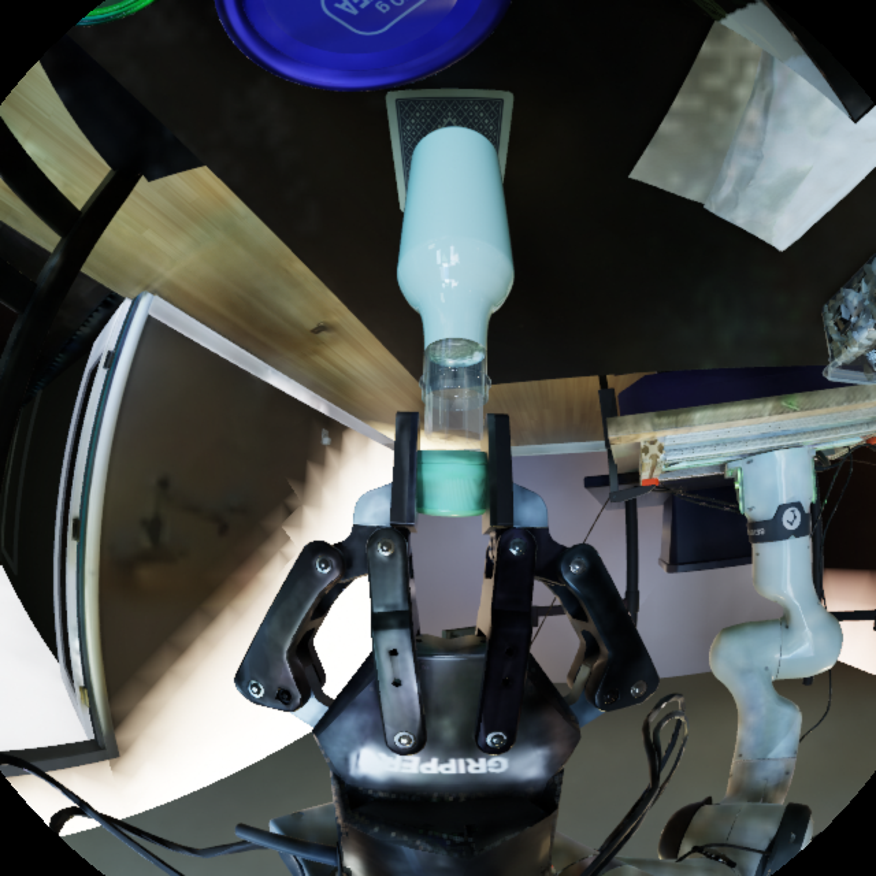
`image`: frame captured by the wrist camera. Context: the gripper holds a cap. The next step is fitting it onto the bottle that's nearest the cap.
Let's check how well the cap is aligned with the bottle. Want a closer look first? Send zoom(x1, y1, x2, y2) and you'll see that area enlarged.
zoom(370, 430, 520, 580)
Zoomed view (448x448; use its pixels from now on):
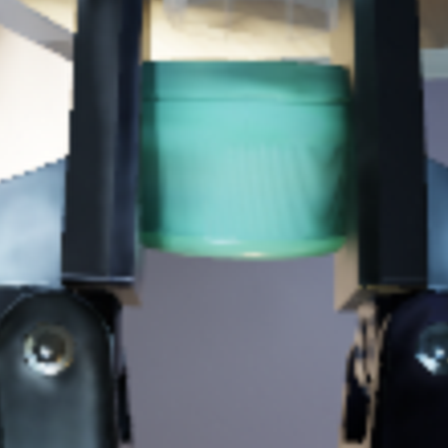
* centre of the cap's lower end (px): [245, 66]
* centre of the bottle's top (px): [252, 20]
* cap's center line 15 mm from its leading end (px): [240, 198]
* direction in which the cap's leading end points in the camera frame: [0.03, -0.99, 0.10]
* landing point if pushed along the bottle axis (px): [245, 26]
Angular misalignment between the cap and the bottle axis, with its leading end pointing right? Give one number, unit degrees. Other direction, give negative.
1
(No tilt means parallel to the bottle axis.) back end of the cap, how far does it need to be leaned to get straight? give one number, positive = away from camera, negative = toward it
-10°
